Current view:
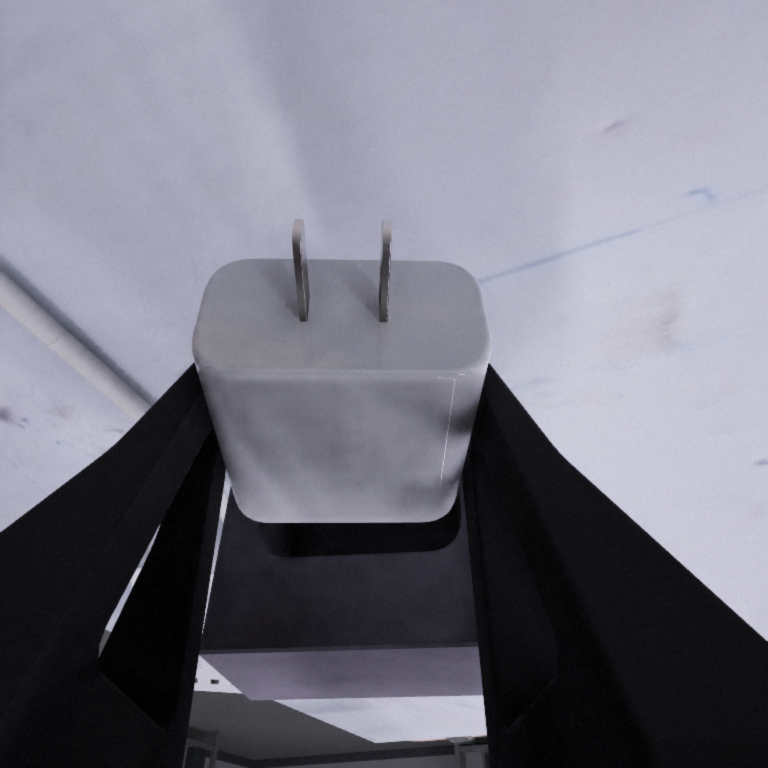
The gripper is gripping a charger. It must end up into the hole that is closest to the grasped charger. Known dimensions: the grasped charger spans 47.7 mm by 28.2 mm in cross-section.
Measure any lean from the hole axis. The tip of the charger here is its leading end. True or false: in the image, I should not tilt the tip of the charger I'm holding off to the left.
True
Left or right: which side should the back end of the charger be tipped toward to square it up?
Left
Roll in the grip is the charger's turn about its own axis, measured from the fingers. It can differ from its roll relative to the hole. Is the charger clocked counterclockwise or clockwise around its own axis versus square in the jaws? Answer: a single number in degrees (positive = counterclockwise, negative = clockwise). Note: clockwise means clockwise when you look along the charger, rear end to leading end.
+0.5
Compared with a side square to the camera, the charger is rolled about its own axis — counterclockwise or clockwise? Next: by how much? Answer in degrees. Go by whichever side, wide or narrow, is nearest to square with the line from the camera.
Clockwise, 2.0 degrees
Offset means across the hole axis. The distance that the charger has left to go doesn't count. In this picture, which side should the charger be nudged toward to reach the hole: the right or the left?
It should be nudged toward the right.
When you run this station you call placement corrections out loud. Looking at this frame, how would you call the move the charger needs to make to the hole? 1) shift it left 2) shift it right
2
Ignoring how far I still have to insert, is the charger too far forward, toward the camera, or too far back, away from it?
It's too far forward.
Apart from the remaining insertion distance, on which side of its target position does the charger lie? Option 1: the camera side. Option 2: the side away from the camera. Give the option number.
1
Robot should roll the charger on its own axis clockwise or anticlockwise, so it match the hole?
clockwise
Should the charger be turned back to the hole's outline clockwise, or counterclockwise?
clockwise
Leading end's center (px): (347, 471)
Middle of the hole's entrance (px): (359, 496)
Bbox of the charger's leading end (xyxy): [233, 422, 456, 526]
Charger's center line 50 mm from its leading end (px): (343, 302)
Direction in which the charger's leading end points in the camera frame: [-0.03, 0.65, 0.75]
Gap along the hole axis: 20.2 mm
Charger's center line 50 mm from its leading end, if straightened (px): (299, 307)
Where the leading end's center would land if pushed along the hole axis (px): (359, 513)
